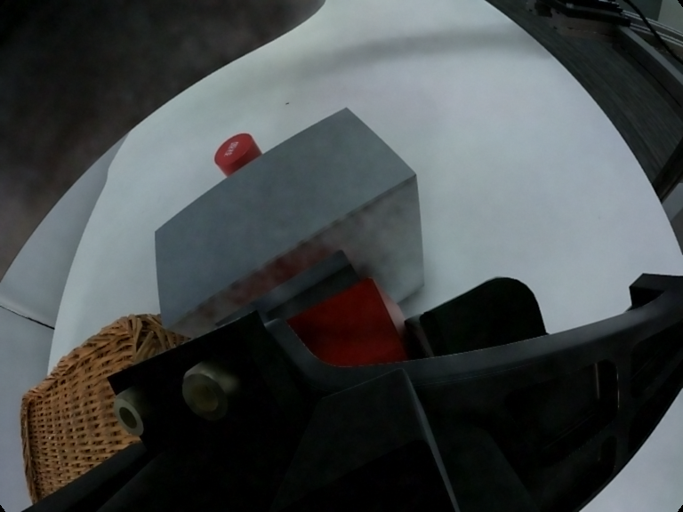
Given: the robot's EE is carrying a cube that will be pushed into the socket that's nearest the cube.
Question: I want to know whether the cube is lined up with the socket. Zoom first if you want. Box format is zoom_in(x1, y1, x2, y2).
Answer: zoom_in(120, 60, 500, 440)
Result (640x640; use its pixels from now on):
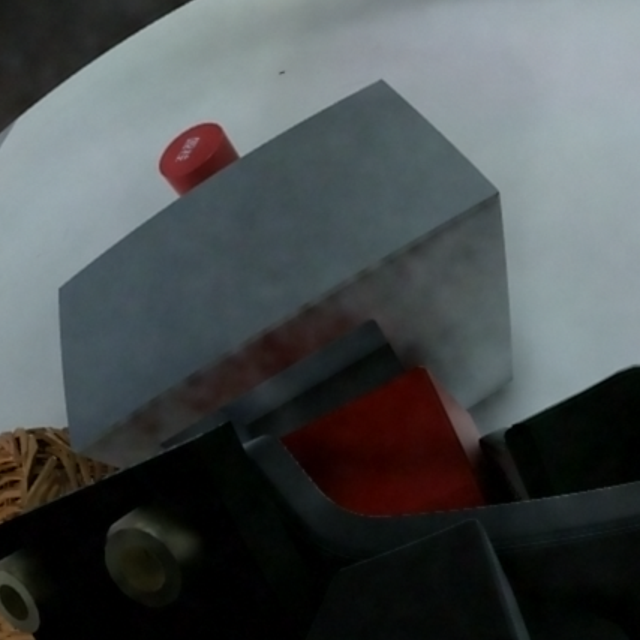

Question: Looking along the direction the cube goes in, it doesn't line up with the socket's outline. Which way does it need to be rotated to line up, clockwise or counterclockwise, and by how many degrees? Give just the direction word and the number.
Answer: clockwise 6.9

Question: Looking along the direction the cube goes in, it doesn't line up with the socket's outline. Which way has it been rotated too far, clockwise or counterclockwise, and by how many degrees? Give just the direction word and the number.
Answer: counterclockwise 6.9

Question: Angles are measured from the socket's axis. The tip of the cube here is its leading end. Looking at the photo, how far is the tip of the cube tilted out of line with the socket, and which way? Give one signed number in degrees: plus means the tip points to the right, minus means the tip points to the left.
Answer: 5.3°

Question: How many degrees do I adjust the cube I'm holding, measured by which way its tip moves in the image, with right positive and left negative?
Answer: -5.3°

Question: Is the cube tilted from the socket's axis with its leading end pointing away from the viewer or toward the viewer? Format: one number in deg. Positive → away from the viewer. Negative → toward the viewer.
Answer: -1.9

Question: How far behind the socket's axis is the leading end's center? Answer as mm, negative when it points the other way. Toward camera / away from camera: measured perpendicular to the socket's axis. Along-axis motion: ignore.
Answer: +13.9

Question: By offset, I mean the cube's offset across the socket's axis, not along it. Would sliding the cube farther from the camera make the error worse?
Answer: Yes

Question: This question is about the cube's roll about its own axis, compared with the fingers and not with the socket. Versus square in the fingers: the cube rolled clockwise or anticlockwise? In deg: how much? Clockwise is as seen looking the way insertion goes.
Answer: Anticlockwise, 7.2°

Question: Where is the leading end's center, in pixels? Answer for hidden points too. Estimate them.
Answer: (364, 436)

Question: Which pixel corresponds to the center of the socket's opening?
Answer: (308, 421)

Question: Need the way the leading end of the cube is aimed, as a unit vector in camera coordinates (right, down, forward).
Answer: [-0.35, -0.80, 0.49]

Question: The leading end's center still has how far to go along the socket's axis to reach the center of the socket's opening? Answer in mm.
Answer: 4.0 mm

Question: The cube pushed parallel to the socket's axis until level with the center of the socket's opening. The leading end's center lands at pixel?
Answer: (357, 423)

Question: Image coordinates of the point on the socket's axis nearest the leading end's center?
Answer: (315, 436)
